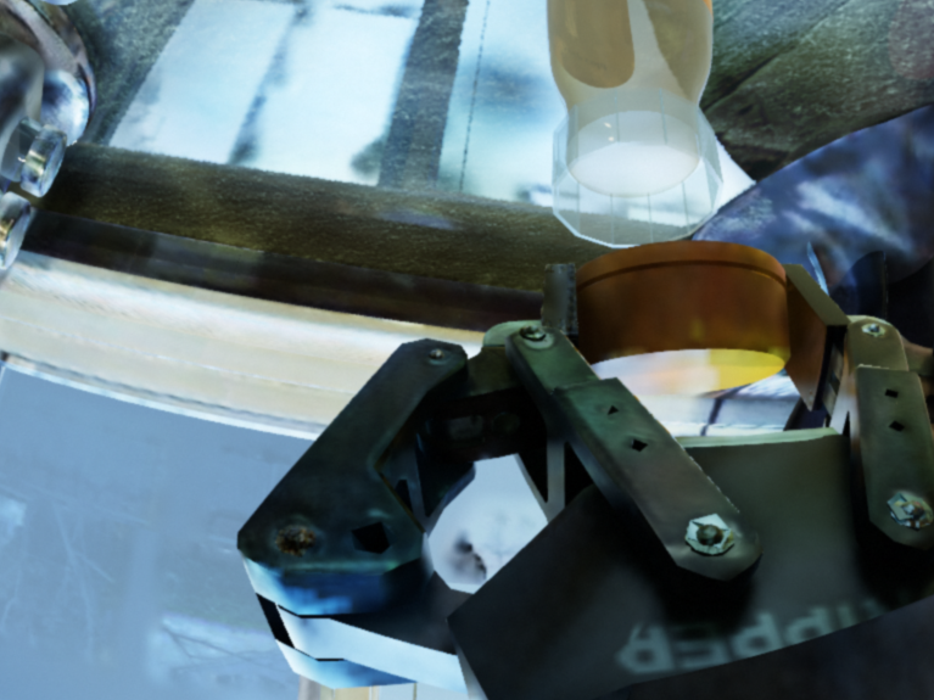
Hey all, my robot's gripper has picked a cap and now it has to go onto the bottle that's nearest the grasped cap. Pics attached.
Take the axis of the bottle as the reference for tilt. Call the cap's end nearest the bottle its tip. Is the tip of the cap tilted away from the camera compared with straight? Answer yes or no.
no
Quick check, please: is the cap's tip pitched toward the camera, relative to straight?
Yes
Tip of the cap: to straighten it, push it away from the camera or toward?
Away
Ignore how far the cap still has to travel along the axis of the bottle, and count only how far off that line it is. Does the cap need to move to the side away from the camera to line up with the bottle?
Yes
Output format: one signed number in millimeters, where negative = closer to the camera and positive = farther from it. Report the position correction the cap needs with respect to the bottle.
1
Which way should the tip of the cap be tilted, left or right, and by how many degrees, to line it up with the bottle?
Left, 2 degrees
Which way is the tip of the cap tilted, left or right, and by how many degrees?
Right, 2 degrees
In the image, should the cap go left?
Yes
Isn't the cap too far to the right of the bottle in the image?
Yes
